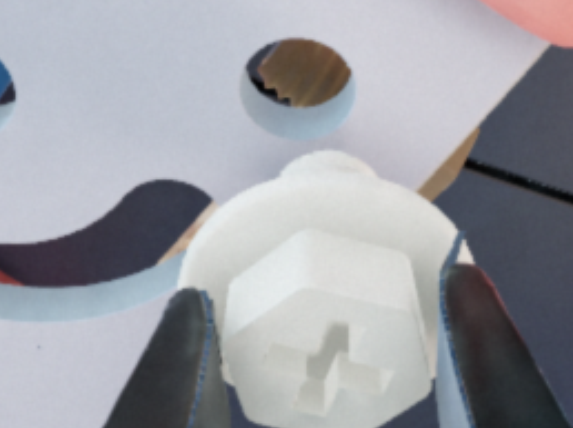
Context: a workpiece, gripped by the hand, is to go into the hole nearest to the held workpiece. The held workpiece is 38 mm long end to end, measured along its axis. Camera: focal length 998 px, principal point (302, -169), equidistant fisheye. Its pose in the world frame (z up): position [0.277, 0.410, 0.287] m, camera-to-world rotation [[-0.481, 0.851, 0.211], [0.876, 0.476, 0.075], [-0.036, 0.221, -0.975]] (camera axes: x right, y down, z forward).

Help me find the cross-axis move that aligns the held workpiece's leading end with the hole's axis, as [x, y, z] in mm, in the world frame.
[-8.6, -9.2, 0.0]
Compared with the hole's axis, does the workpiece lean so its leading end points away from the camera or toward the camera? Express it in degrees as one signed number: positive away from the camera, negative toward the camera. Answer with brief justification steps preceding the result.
If it were straight, the workpiece would be seen about 33° from end-on
It's seen about 30° from end-on
Its back end leans 33 - 30 = 3° toward the camera, so its leading end points away from the camera
So: 3
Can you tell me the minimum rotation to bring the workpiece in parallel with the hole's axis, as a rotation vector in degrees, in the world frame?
[-1, 3, 0]
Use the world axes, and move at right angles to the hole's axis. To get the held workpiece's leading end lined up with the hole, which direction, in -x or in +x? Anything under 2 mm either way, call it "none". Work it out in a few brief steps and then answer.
Move right ≈ -4.4 mm, along [-0.44, 0.90, 0.00]
Move away from the camera ≈ -11.8 mm, along [0.90, 0.44, 0.00]
x: -4.4 × -0.44 + -11.8 × 0.9 = -8.7 mm
So: -x
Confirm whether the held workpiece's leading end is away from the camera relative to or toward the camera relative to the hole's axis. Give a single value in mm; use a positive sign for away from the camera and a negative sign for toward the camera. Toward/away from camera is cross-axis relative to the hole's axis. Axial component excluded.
11.8
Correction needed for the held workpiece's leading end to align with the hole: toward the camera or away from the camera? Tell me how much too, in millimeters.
Toward, 11.8 mm
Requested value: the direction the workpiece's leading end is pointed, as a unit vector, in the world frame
[0.06, 0.02, -1.00]
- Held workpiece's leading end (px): (325, 188)
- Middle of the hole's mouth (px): (297, 90)
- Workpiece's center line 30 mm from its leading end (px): (324, 324)
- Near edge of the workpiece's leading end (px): (327, 146)
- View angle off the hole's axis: 28°
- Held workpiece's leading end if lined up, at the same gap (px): (295, 110)
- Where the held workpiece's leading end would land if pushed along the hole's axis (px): (325, 166)
